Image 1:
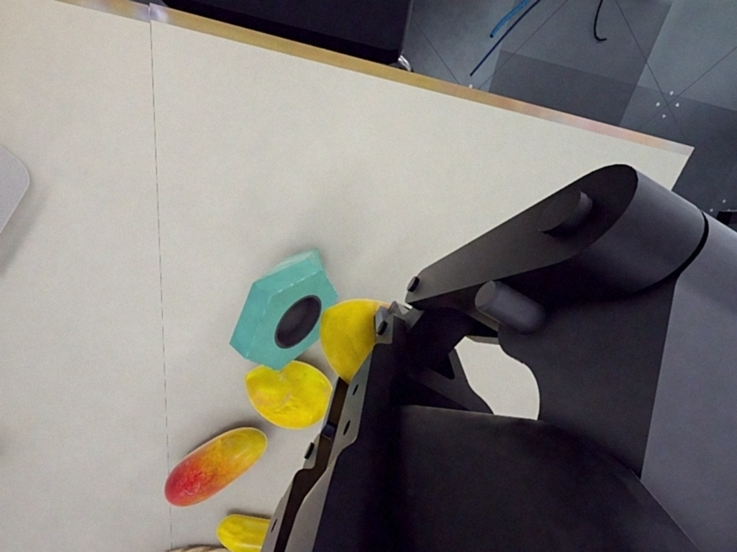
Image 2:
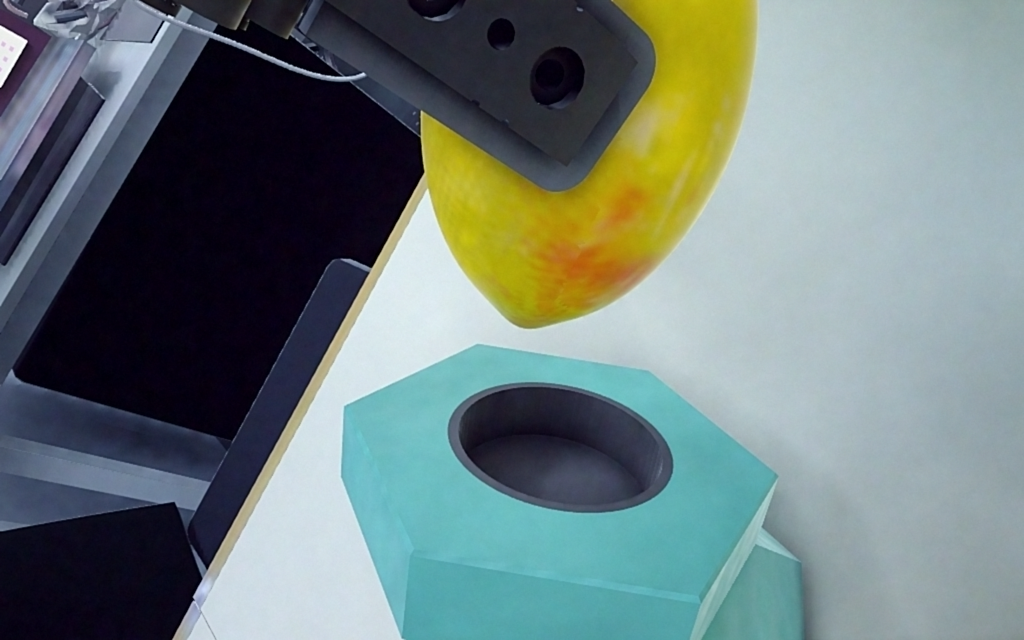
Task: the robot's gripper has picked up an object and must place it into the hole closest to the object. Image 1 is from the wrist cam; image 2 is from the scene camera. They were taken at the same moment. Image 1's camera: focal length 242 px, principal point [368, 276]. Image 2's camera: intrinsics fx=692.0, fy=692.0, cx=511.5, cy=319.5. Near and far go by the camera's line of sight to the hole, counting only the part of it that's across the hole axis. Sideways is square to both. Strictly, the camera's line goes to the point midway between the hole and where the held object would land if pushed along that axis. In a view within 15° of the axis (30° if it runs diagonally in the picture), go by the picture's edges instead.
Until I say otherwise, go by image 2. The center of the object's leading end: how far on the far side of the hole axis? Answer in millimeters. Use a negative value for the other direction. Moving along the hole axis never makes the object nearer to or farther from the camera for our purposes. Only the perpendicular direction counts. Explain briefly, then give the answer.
Image 2: leading end at [522, 326], hole at [560, 437]
Image 1: leading end at [323, 312], hole at [300, 321]
Let g be the gap along the axis, d the offset away from image 2's camera, and s the offset to the right in image 2
s ≈ -9.9 mm
In image 2 it looks 18.3 mm out along the axis: 0.85 g + 0.53 d + 0.03 s = 18.3
In image 1 it looks -12.3 mm across the axis (down is positive): -1.0 d + 0.09 s = -12.3
Solving: g = 14.8 mm, d = 11.4 mm
=> 11.4
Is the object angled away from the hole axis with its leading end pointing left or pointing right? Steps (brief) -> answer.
Leading end at [522, 326]
20 mm back along its center line: [550, 221]
If it were straight, that would be at [538, 219]
The difference has a component of 11.5 px right
At about 5.87 px/mm, that's 11.5 / 5.87 = 2.0 mm
Its rear end leans asin(2.0 / 20) = 6° that way, so its leading end points left
=> Left
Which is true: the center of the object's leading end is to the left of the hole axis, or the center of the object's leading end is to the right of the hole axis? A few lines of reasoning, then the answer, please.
Leading end at [522, 326], hole at [560, 437]
Gap along the axis ≈ 14.7 mm
Pushed straight in, it lands at [511, 396]
Its miss has a component of 54.6 px left
Scale that way ≈ 5.51 px/mm
Offset = 54.6 / 5.51 = 9.9 mm
=> Left
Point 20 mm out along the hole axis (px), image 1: [322, 337]
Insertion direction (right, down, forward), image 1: [-0.81, -0.42, 0.41]
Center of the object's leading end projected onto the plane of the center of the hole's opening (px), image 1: [306, 301]
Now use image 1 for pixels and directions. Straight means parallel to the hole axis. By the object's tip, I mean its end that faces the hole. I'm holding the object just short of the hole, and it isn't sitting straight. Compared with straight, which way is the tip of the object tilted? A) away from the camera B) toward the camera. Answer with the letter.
B
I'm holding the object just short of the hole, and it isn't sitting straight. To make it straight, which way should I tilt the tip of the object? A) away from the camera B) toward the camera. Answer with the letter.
A
